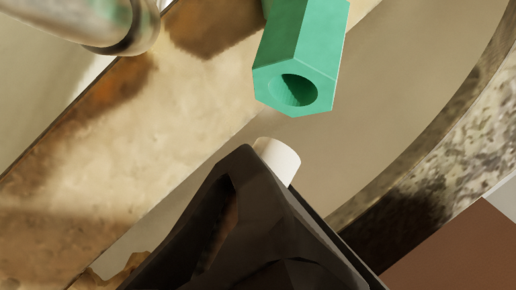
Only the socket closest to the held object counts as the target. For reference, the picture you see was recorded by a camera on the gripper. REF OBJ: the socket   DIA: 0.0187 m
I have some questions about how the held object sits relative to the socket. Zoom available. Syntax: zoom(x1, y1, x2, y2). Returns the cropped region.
zoom(160, 50, 390, 280)
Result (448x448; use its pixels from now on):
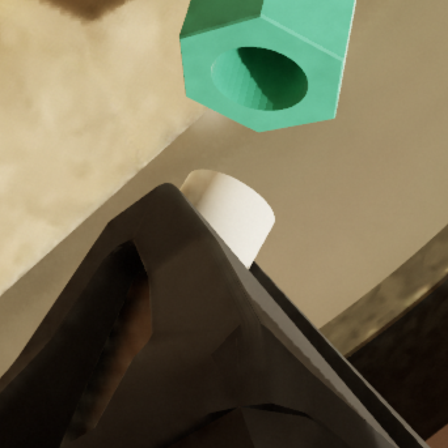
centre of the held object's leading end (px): [230, 200]
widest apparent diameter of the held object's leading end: 97 px
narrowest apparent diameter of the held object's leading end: 40 px
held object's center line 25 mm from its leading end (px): [158, 322]
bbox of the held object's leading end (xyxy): [187, 169, 274, 229]
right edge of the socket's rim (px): [307, 91]
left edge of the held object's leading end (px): [187, 177]
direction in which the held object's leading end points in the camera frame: [0.48, -0.78, 0.40]
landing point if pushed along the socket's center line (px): [260, 79]
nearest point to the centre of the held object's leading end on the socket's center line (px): [229, 200]

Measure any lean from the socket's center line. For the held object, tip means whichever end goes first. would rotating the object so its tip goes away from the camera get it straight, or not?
yes

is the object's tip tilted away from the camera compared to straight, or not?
no

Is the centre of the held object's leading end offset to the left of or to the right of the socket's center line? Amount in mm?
right, 0.2 mm

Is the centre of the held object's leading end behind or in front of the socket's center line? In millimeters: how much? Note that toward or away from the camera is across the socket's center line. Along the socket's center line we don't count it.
in front, 0.2 mm

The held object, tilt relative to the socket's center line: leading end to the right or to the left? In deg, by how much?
right, 15°

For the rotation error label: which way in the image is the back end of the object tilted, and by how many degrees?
Left, 15°
